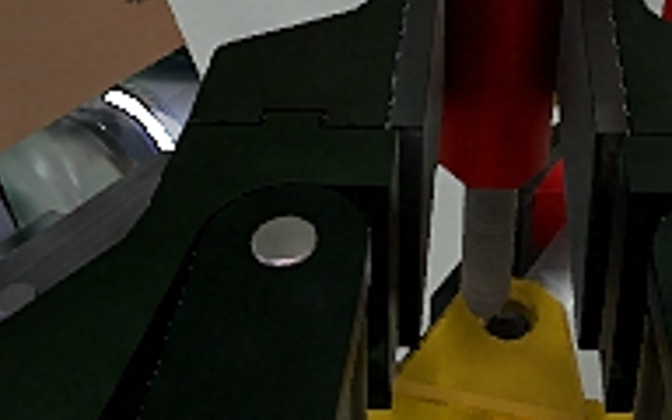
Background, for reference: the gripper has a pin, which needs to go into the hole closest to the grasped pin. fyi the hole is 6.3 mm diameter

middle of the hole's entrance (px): x=508, y=316
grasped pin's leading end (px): x=484, y=302
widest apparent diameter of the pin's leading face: 44 px
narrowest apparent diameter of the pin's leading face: 38 px
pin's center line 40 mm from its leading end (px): x=498, y=50
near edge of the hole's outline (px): x=506, y=337
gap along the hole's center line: 11.3 mm
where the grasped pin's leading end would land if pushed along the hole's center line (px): x=480, y=364
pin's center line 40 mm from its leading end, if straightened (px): x=504, y=38
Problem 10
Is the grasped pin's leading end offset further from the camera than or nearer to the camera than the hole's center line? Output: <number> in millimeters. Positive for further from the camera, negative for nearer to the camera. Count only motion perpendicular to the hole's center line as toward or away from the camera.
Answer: -7.5
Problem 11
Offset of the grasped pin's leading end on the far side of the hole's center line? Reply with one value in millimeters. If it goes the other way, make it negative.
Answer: -7.5
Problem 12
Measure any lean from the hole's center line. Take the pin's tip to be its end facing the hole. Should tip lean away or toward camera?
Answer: toward
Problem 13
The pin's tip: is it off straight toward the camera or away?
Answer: Away, by 3°.
